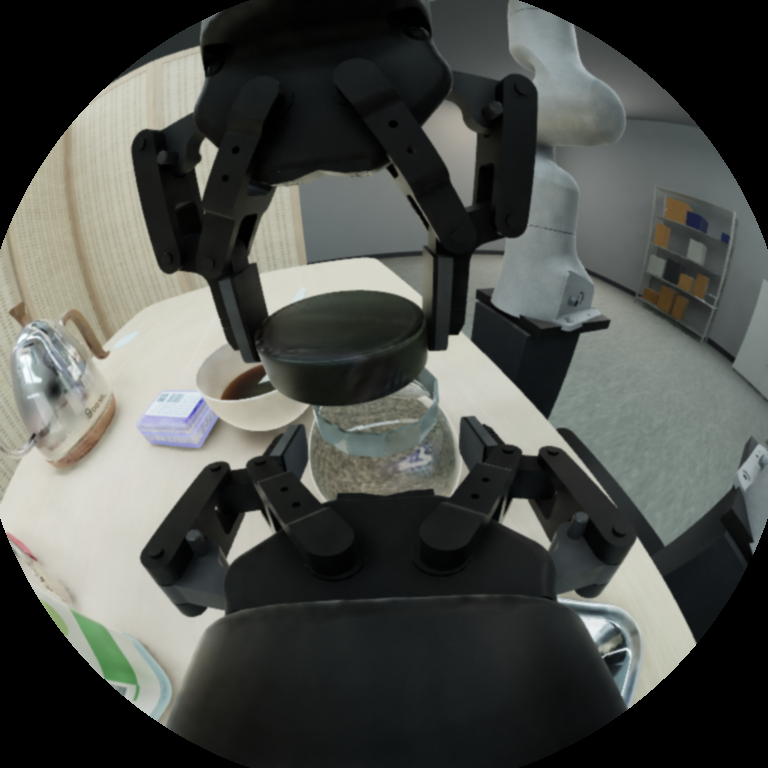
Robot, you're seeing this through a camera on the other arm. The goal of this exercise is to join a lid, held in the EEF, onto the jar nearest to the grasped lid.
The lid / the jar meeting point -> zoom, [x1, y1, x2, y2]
[210, 270, 520, 580]
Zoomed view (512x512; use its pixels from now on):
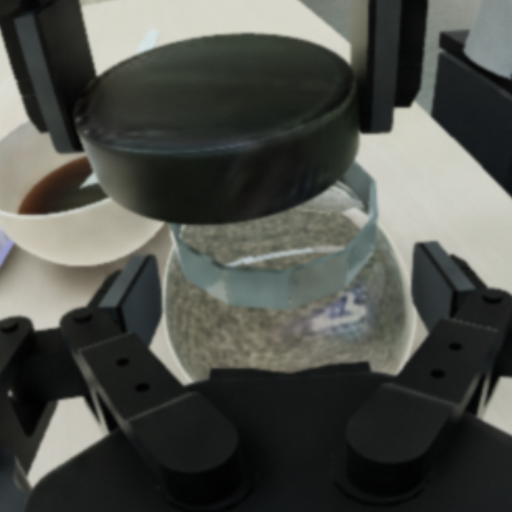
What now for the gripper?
Shift the lid 10.7 mm right and 2.1 mm away from the camera. Then slide it straight on.
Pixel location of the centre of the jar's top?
(270, 193)
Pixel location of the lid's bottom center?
(225, 137)
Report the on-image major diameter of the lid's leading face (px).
266 px
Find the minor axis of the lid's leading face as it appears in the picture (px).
140 px
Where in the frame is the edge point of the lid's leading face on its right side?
(355, 124)
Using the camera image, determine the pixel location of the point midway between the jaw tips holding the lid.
(220, 123)
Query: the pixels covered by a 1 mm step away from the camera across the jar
2.2
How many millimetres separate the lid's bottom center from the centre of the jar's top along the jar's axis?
20.8 mm
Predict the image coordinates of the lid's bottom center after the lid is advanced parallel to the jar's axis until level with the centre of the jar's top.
(233, 201)
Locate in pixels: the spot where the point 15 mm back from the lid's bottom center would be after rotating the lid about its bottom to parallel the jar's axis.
(218, 83)
